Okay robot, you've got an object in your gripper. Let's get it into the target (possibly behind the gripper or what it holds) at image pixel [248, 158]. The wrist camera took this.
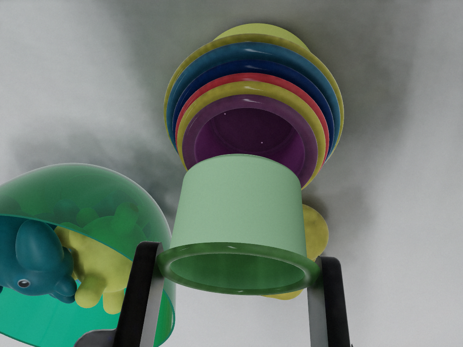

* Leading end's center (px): (241, 182)
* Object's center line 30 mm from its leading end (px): (237, 257)
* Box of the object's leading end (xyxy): [186, 150, 297, 206]
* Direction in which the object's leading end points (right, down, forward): [0.06, -0.86, 0.51]
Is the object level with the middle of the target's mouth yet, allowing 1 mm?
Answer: No
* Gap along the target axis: 20.4 mm
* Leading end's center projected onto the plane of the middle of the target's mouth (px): (246, 151)
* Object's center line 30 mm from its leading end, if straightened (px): (233, 242)
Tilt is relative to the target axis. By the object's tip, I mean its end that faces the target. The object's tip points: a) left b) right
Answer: a
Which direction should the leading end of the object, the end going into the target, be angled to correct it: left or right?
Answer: right
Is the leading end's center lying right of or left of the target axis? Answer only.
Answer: Left
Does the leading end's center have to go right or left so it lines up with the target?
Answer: Right
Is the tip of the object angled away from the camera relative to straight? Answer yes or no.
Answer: no
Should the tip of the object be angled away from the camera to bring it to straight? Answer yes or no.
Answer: yes
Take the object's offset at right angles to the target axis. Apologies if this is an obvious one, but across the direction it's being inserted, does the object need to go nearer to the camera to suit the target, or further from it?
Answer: further
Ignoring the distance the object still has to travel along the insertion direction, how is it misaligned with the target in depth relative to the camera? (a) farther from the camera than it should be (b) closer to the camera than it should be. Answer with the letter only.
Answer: b
